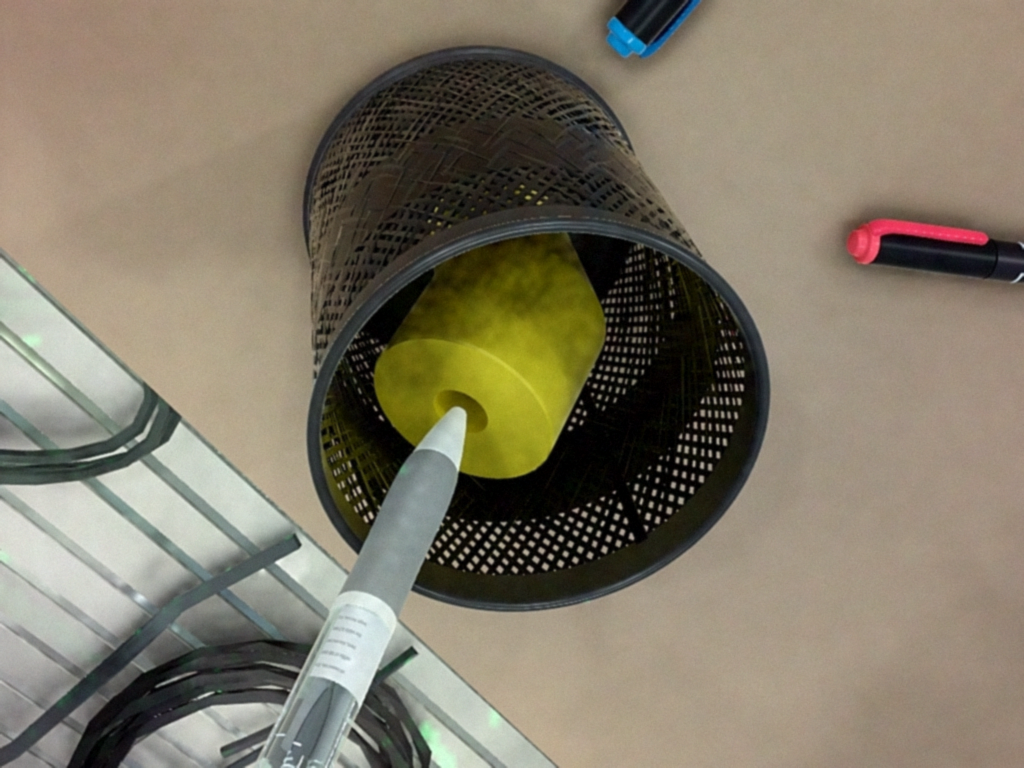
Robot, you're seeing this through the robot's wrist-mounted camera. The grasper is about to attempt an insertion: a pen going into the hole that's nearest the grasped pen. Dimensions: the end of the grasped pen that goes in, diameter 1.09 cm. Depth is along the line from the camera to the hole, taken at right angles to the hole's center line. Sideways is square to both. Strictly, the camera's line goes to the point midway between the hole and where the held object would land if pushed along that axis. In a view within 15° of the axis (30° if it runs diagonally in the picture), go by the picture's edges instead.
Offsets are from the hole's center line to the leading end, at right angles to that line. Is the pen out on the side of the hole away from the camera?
No
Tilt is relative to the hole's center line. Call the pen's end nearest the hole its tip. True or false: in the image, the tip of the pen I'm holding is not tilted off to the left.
False
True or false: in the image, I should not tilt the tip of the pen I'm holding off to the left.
True
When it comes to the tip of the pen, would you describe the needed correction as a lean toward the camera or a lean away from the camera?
Toward
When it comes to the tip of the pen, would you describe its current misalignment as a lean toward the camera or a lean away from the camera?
Away
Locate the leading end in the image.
[458, 412]
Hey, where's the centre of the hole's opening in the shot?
[460, 411]
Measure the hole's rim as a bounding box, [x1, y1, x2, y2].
[433, 390, 487, 433]
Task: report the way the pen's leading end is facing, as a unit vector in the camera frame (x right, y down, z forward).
[0.27, -0.63, 0.73]
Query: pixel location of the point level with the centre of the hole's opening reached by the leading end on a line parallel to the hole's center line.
[473, 386]
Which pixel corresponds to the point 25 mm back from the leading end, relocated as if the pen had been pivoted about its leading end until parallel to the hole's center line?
[402, 508]
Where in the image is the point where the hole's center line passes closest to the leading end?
[445, 437]
